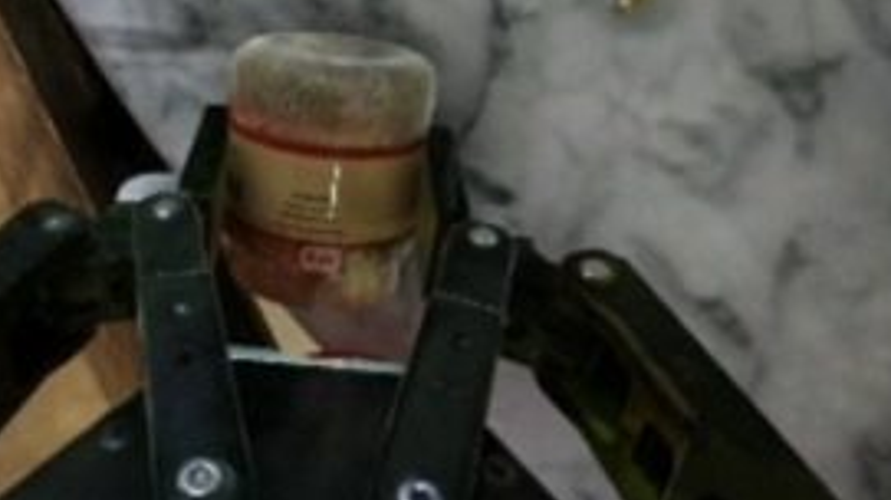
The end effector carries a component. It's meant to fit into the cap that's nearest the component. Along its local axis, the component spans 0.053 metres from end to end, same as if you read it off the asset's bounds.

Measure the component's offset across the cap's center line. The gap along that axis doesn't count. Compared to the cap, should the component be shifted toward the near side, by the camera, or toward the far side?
Toward the far side, 3 mm.

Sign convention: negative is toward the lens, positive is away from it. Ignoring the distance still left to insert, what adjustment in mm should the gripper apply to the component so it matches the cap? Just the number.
3

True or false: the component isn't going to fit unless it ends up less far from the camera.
False

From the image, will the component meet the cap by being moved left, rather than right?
No

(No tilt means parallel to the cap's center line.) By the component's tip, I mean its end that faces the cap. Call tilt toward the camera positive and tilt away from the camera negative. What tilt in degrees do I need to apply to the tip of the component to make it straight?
+3°

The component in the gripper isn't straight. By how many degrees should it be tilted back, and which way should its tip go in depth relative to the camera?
3°, tip toward the camera
